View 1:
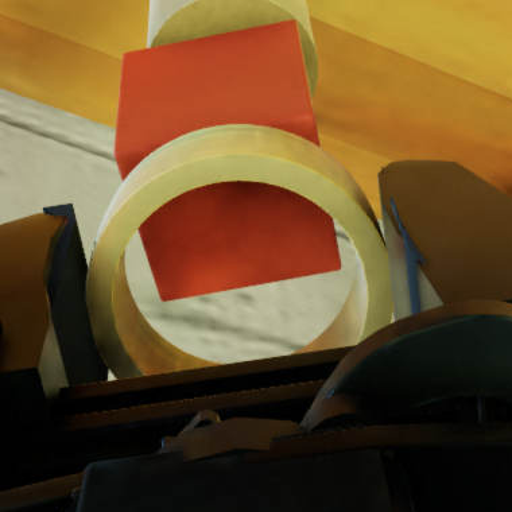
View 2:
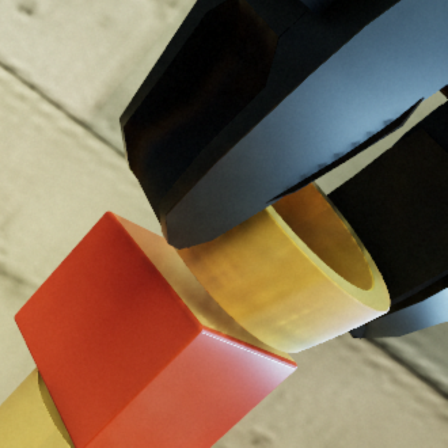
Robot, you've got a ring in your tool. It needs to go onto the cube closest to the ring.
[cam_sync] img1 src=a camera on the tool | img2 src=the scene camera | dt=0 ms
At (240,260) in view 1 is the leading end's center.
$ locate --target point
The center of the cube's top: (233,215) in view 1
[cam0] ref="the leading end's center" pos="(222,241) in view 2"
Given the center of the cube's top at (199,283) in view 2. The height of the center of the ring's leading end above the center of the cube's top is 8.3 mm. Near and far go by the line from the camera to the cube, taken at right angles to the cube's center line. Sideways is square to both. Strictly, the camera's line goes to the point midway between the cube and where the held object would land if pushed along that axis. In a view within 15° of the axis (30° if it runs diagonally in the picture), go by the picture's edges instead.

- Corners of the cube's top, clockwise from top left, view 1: (110,151), (315,112), (343,273), (160,305)
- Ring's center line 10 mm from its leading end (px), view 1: (240,288)
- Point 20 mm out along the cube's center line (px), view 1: (238,301)
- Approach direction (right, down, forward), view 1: [-0.05, -0.60, 0.79]
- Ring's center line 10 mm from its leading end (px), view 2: (271,212)
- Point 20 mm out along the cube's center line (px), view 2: (280,202)
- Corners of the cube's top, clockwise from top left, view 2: (106,207), (197,252), (302,367), (202,327)
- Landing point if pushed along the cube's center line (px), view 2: (190,274)
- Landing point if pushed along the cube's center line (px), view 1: (238,227)

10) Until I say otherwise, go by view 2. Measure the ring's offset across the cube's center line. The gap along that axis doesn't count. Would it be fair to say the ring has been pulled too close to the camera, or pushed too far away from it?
pushed

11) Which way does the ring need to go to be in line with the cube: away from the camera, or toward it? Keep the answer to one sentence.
It needs to go toward the camera.

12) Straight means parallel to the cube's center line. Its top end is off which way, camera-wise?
Toward the camera.

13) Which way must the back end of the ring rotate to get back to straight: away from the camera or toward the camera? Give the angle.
Away from the camera, 10°

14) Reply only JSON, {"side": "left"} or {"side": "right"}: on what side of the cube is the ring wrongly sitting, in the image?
{"side": "left"}

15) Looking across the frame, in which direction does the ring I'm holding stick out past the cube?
To the left.

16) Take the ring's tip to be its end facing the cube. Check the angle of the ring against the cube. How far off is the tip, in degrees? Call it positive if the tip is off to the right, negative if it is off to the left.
-13°

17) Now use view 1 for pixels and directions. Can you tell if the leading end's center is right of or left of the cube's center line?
Right
